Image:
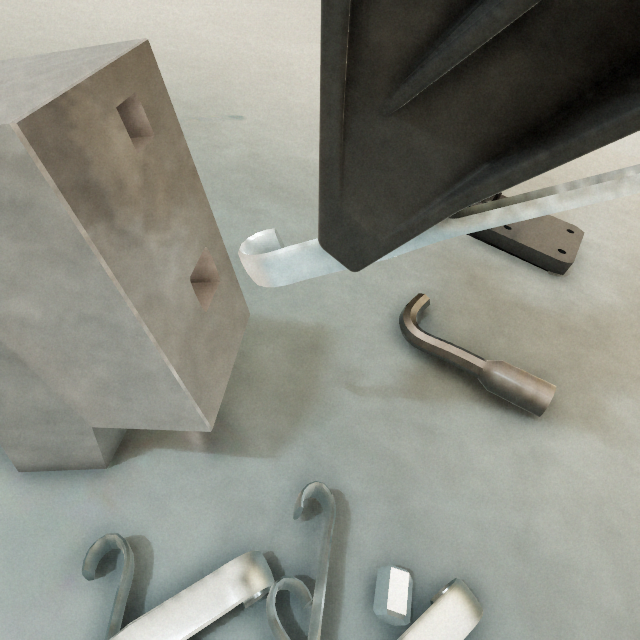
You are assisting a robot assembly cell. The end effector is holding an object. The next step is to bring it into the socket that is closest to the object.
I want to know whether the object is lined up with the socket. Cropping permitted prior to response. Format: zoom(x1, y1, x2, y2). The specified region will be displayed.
zoom(140, 190, 330, 380)
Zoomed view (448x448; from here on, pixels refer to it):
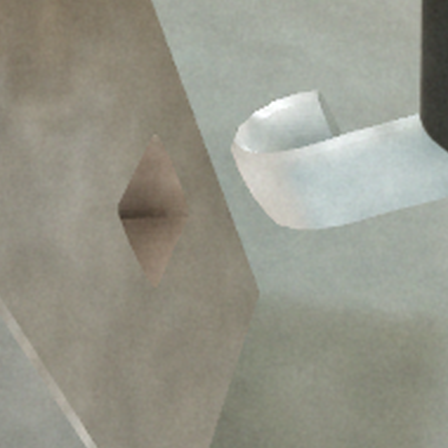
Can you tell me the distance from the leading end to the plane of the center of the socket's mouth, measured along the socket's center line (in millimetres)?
12.7
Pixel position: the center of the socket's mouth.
(155, 210)
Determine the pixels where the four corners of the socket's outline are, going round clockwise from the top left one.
(157, 127), (190, 210), (154, 294), (114, 211)
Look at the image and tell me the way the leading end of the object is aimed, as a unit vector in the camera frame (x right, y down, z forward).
[-0.95, 0.19, 0.25]
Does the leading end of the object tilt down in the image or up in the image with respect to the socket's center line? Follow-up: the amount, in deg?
11 degrees down
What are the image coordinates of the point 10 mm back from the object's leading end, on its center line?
(332, 154)
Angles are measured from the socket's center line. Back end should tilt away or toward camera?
away
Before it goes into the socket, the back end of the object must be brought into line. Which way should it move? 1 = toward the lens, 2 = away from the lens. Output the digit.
2
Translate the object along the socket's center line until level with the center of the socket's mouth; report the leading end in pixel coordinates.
(142, 179)
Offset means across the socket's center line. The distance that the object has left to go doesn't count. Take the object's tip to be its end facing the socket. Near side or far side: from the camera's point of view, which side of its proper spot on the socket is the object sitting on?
Near side
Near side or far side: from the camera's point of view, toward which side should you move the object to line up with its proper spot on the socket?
Far side
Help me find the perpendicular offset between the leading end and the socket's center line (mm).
4.6
